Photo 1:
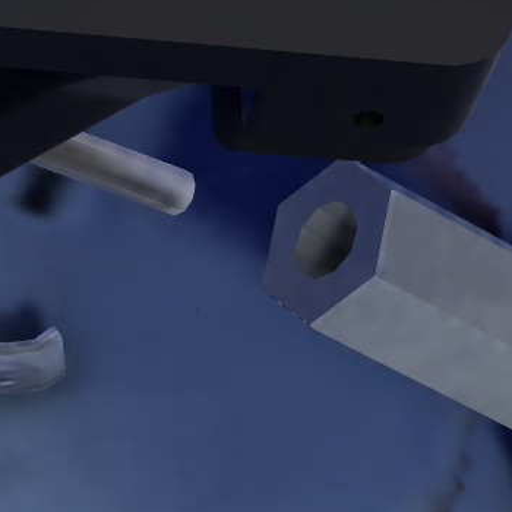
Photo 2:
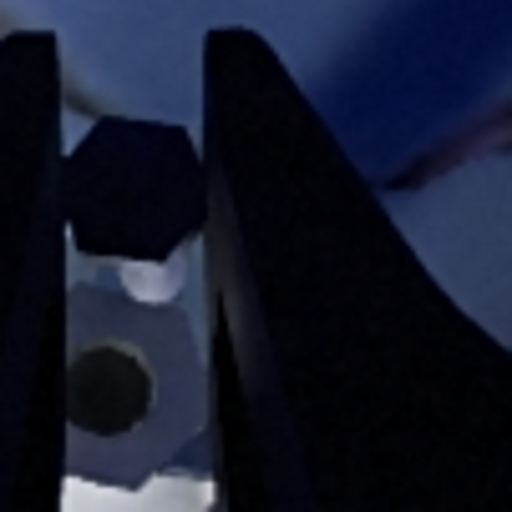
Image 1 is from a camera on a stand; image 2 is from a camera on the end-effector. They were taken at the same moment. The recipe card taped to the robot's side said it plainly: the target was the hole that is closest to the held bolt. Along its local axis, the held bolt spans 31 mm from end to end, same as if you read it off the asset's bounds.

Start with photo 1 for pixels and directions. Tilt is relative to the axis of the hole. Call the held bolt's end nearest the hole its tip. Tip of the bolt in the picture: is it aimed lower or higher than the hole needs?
higher
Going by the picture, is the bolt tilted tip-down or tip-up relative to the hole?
tip-up
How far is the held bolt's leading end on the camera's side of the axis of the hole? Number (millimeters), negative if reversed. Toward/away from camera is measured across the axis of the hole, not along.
-9
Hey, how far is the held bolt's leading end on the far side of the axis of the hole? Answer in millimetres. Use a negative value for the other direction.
9
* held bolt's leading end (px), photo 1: (179, 192)
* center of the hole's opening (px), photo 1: (325, 239)
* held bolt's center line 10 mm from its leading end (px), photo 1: (104, 164)
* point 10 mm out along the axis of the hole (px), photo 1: (258, 204)
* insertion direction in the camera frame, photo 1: [0.66, 0.34, 0.67]
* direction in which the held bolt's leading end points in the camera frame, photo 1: [0.71, 0.26, 0.65]
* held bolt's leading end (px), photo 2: (153, 273)
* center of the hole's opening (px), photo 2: (105, 386)
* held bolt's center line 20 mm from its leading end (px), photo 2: (141, 223)
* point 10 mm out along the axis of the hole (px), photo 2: (105, 383)
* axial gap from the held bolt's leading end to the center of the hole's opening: 13 mm
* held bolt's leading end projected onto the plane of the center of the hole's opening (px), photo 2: (150, 286)
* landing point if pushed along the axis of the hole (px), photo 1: (264, 236)
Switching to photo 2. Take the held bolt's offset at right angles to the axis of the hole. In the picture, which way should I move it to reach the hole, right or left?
left
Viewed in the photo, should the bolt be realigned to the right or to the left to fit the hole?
Left
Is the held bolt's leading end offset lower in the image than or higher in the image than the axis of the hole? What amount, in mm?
higher, 8 mm
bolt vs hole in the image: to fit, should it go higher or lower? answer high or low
low
